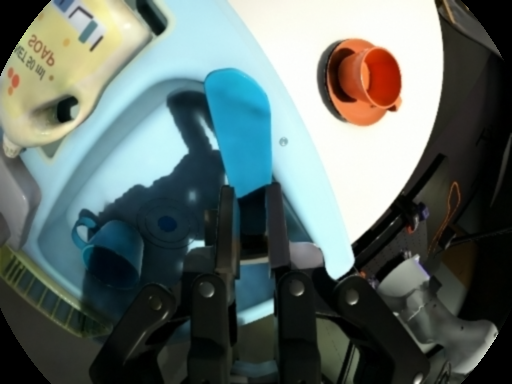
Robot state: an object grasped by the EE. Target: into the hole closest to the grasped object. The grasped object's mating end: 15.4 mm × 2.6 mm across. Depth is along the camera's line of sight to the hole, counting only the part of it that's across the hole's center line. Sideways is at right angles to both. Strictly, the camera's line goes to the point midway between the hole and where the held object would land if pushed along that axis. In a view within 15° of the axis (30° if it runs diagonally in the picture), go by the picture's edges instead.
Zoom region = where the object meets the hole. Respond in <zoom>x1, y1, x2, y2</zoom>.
<zoom>210, 170, 310, 270</zoom>
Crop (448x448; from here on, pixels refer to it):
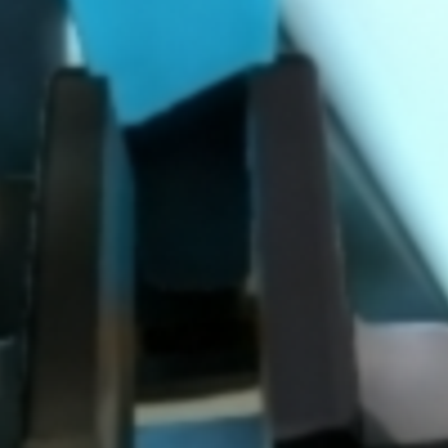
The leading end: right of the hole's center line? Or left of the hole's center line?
left
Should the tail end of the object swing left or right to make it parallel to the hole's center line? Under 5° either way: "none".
right
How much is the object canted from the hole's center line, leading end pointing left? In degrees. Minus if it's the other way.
-12
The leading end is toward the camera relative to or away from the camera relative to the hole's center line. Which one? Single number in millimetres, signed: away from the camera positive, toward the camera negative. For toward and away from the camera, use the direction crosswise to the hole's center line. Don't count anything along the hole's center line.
7
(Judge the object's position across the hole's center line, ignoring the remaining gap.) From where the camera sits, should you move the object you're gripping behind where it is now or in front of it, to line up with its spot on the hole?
In front
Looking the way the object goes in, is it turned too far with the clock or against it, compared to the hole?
With it
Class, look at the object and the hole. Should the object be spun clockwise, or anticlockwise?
anticlockwise
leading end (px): [199, 283]
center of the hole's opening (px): [199, 337]
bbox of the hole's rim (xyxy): [139, 318, 257, 356]
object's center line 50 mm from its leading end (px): [170, 95]
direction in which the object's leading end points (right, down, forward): [0.05, 0.56, 0.83]
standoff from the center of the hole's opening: 2 mm
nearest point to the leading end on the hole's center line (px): [201, 332]
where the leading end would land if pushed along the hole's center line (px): [196, 288]
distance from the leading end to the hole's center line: 8 mm
